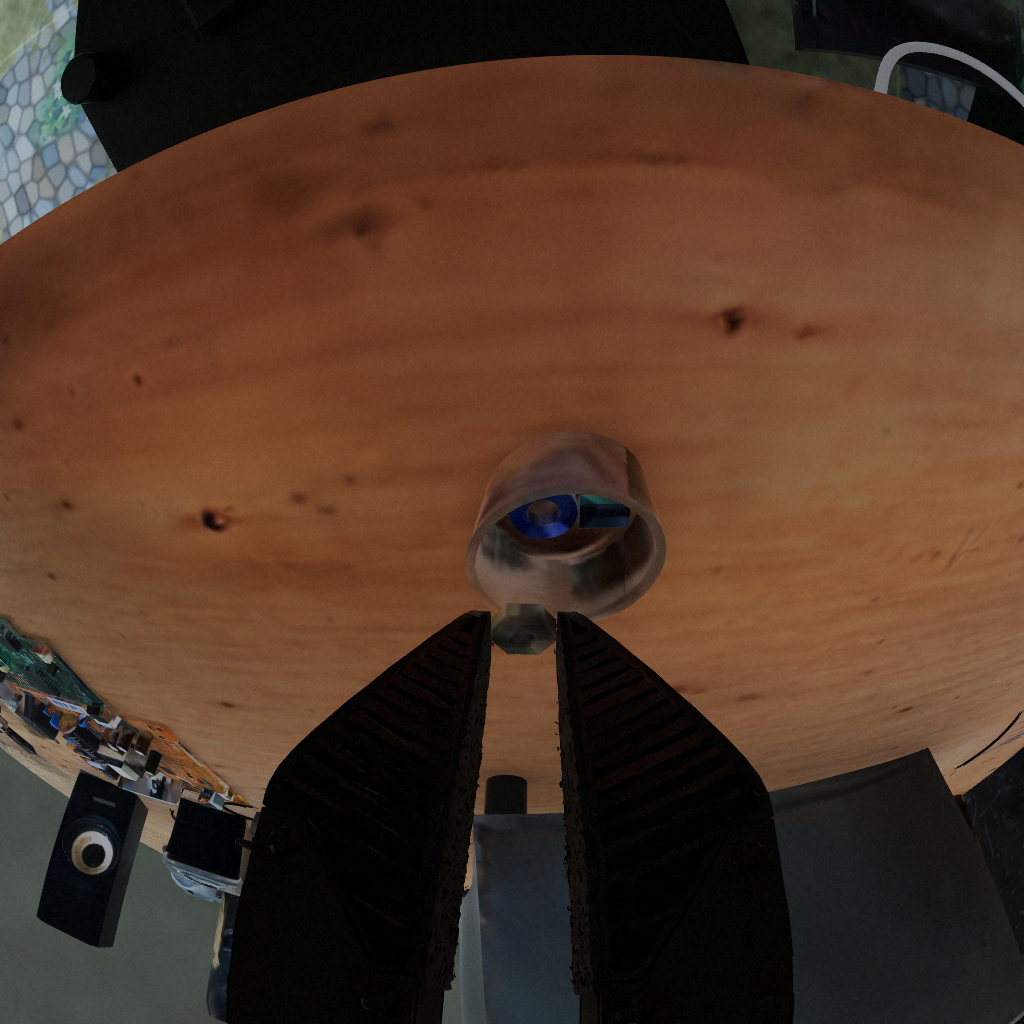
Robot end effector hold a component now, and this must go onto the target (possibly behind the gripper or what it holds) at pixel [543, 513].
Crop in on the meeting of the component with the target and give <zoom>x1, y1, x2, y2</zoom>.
<zoom>400, 430, 680, 710</zoom>
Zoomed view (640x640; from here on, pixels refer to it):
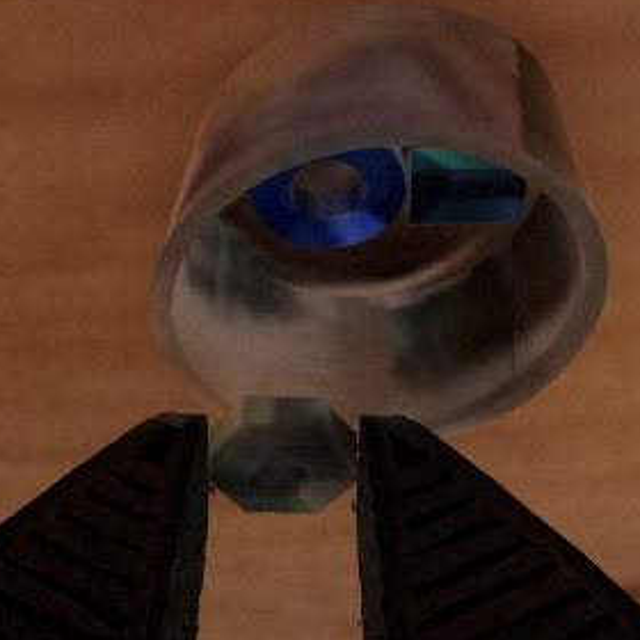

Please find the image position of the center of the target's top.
[328, 191]

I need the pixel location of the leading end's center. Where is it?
[282, 432]

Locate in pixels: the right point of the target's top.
[407, 189]

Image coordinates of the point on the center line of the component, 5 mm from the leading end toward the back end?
[281, 481]

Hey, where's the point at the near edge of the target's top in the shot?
[327, 128]

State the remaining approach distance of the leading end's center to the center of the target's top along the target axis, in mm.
27 mm

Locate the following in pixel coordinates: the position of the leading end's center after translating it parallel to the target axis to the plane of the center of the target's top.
[283, 230]

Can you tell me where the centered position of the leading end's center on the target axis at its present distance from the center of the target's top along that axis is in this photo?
[336, 393]

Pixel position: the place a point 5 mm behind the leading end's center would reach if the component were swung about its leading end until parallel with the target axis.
[282, 478]

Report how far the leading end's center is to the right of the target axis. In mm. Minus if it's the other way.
-5

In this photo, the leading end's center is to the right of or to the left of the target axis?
left

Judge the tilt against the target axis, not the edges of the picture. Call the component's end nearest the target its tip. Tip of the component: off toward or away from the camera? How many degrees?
Toward, 5°

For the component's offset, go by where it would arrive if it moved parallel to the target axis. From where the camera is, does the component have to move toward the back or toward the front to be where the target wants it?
front

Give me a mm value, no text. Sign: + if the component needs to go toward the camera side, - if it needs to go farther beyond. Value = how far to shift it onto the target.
5

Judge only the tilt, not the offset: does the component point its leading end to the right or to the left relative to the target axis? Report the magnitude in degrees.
1 degree right

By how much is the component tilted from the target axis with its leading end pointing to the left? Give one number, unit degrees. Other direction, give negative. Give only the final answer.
-1
